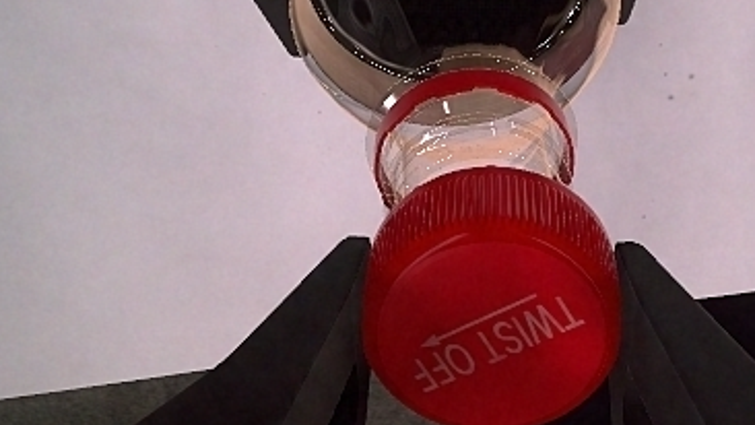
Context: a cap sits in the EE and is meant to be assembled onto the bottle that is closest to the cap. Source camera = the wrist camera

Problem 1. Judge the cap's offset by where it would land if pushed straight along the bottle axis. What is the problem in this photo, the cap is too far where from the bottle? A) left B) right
B
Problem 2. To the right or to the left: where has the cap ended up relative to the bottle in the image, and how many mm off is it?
To the right, 0.7 mm
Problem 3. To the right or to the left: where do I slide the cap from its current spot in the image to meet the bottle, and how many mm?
To the left, 0.7 mm
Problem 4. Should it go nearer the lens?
No
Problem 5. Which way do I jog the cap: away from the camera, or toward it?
away
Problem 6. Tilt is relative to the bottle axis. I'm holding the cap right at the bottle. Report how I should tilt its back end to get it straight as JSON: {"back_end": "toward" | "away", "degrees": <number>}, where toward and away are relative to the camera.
{"back_end": "away", "degrees": 10.3}
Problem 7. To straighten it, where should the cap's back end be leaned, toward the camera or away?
It should be leaned away from the camera.
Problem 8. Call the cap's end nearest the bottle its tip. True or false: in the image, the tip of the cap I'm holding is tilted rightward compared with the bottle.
True
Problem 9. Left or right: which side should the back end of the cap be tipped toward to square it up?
Right
